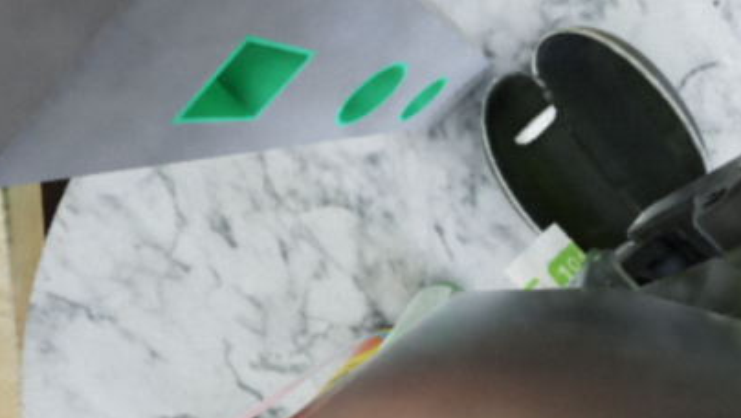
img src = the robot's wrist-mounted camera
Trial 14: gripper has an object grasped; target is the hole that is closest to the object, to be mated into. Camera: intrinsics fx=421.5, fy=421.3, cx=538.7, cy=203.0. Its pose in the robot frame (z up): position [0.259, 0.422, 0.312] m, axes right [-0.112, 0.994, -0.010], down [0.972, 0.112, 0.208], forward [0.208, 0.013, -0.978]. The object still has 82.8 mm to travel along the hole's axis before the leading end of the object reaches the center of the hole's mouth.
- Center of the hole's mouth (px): (372, 94)
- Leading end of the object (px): (529, 246)
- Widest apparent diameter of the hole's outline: 82 px
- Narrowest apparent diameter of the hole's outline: 25 px
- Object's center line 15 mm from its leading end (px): (554, 274)
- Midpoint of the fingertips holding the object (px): (579, 295)
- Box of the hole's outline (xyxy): [339, 65, 403, 122]
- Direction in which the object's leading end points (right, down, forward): [-0.69, -0.72, 0.08]
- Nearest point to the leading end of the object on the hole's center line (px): (524, 252)
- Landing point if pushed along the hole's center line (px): (380, 90)

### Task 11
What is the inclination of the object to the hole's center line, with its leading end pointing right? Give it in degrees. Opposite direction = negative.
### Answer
1

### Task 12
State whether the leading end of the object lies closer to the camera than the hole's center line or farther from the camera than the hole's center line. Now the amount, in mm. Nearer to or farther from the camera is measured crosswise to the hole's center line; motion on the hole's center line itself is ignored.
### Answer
Can't tell exactly from this view: probably between 3.0 mm closer and 7.0 mm farther. I'd look again from closer, or from another side.

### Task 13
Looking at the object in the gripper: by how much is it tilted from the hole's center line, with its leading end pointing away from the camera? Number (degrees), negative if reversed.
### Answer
13

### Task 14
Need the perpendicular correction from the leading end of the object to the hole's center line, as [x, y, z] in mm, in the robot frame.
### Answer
[1.8, -1.6, 2.9]
